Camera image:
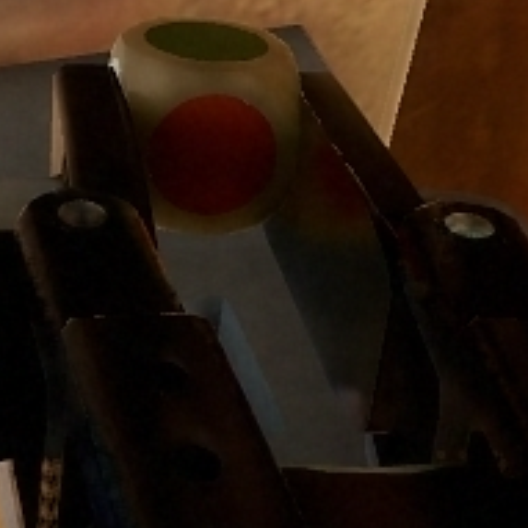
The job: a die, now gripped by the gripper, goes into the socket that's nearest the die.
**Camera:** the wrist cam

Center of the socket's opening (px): (170, 375)
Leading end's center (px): (189, 200)
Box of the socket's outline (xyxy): [61, 294, 289, 467]
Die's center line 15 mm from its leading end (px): (200, 87)
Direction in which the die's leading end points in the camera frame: [-0.05, 0.95, 0.31]
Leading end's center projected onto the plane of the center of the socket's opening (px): (175, 345)
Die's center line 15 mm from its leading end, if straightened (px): (198, 107)
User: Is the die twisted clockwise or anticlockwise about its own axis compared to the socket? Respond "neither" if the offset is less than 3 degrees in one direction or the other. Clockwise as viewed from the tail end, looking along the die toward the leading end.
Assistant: Clockwise
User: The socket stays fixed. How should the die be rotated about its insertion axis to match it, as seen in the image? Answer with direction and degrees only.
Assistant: counterclockwise 11 degrees
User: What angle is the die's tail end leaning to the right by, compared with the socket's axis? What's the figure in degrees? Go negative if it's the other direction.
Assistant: 0
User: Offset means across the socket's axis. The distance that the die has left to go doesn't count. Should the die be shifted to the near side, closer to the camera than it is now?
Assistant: Yes
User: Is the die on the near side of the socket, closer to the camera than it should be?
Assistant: No
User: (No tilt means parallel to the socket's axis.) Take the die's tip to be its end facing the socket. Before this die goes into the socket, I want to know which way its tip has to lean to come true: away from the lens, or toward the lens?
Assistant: Away from the lens
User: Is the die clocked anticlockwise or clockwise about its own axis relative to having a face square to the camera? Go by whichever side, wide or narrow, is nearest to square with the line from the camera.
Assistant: Anticlockwise
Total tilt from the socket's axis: 19 degrees
